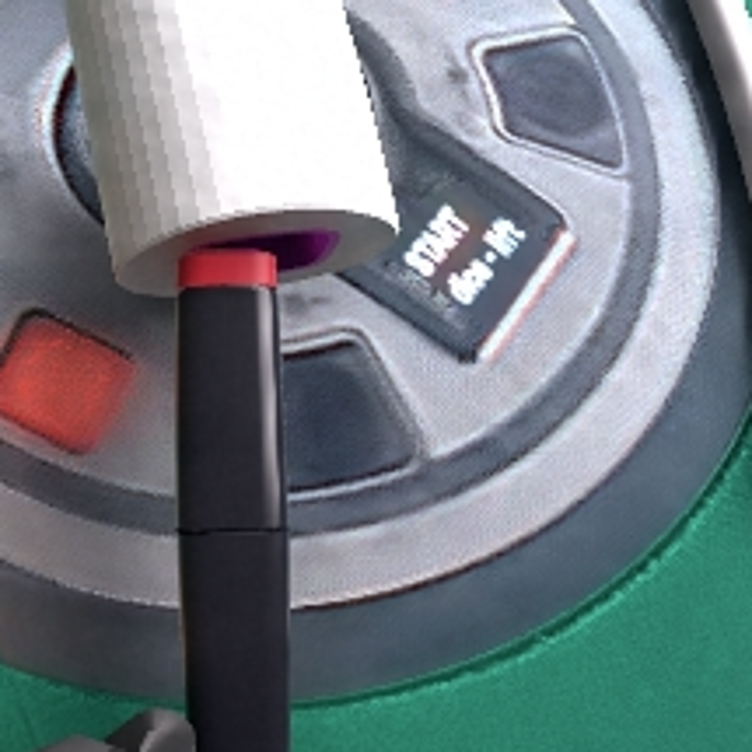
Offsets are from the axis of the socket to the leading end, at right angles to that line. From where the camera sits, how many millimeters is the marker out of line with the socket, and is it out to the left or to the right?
4 mm, to the left
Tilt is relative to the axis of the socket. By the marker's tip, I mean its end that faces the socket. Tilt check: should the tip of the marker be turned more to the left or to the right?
left
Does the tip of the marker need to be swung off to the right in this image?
No.
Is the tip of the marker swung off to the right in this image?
Yes.
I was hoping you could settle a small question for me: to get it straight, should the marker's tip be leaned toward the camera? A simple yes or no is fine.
No
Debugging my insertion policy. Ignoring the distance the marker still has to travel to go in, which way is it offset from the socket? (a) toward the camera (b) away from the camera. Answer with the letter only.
a
